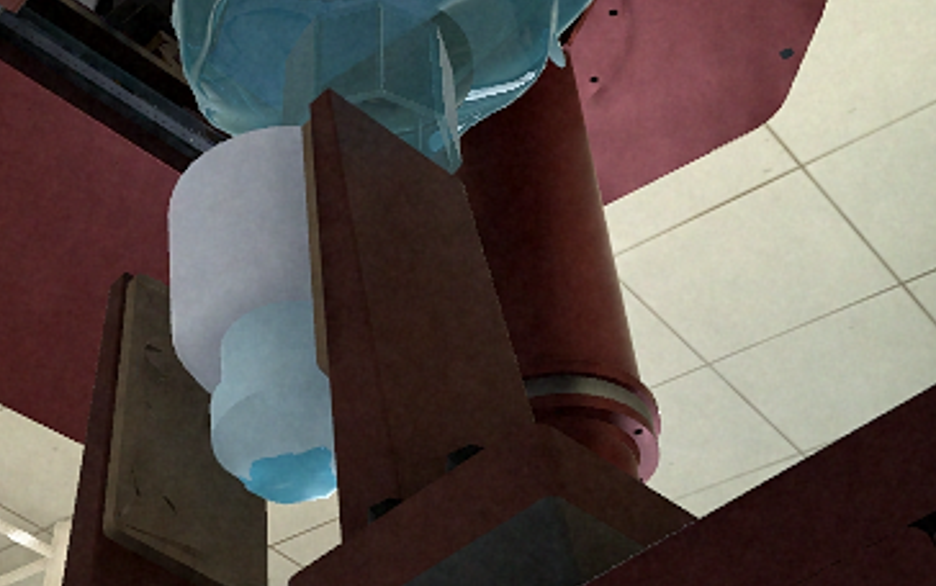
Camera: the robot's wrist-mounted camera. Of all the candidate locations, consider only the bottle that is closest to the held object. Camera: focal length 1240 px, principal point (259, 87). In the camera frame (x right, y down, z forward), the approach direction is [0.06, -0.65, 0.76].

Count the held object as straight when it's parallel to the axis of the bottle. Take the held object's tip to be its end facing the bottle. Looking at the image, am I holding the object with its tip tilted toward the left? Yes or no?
Yes
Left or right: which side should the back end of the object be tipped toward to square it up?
Left
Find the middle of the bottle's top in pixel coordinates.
(371, 157)
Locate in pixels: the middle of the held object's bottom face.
(283, 213)
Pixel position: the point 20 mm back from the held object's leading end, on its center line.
(296, 328)
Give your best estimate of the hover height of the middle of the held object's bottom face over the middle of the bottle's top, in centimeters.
1.2
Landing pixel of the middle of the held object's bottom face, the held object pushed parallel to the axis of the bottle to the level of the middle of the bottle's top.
(287, 152)
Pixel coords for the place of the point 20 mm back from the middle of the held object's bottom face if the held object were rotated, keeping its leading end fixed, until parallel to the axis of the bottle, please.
(276, 331)
